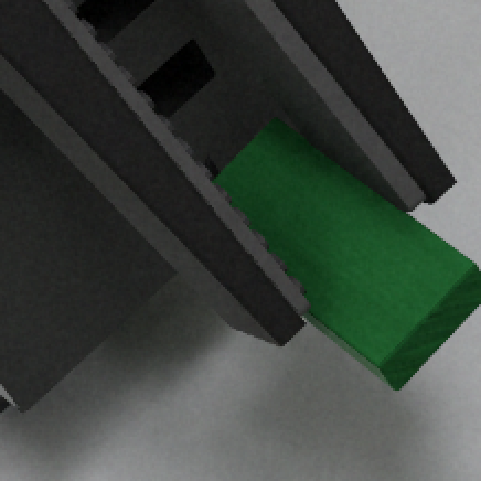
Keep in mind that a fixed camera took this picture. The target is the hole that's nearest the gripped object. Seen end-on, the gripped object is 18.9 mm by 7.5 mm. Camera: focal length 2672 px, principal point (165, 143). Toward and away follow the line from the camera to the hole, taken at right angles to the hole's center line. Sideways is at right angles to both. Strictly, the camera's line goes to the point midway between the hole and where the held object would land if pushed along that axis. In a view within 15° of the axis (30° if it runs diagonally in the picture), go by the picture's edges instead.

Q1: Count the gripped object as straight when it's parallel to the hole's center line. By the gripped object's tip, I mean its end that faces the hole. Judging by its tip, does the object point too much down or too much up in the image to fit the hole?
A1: up
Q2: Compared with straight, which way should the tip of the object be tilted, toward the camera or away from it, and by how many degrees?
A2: Away from the camera, 10°
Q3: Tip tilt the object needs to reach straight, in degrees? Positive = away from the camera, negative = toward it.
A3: +10°
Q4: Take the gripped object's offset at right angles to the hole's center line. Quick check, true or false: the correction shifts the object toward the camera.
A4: False
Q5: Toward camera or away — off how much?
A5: 1 mm toward the camera.
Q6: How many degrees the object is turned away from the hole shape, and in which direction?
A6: 6° counterclockwise
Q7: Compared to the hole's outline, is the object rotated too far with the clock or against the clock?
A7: against
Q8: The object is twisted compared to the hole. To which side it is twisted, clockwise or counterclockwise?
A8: Counterclockwise
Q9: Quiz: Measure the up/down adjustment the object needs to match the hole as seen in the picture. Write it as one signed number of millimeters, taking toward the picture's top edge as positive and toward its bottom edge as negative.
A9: +4 mm
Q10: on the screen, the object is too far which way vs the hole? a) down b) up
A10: a
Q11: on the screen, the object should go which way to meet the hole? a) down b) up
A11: b
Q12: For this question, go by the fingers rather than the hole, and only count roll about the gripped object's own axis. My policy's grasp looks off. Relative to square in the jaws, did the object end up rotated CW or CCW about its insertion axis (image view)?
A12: CCW
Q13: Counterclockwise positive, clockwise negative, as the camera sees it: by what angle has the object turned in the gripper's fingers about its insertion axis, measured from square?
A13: 5°
